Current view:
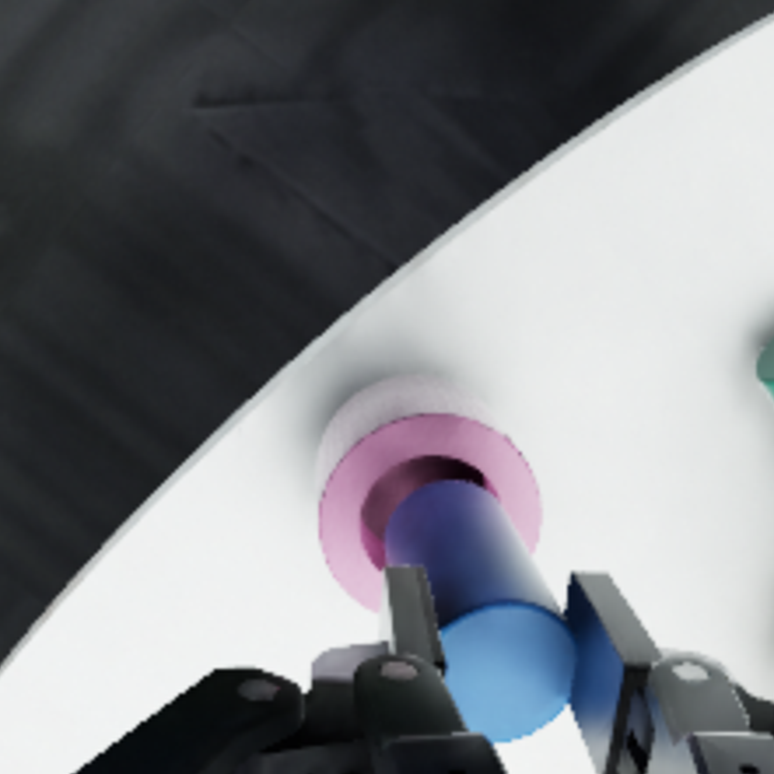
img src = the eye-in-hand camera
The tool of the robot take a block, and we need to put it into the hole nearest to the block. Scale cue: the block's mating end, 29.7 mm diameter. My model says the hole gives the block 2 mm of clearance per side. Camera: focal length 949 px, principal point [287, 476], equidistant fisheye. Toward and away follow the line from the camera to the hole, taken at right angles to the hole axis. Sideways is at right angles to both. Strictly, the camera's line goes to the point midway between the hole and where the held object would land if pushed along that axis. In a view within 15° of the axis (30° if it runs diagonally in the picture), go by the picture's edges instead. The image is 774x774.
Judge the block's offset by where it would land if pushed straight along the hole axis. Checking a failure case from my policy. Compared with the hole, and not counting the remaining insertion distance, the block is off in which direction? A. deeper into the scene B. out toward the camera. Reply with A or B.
A
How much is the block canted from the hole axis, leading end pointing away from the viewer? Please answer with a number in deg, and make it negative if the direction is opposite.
-1
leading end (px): [447, 538]
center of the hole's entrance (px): [431, 524]
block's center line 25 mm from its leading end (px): [465, 586]
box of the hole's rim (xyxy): [359, 455, 503, 589]
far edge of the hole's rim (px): [453, 586]
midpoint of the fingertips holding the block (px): [491, 617]
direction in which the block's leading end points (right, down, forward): [0.01, -0.33, 0.94]
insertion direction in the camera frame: [0.02, -0.31, 0.95]
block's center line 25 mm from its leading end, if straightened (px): [463, 583]
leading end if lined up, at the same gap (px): [433, 529]
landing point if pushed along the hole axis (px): [445, 533]
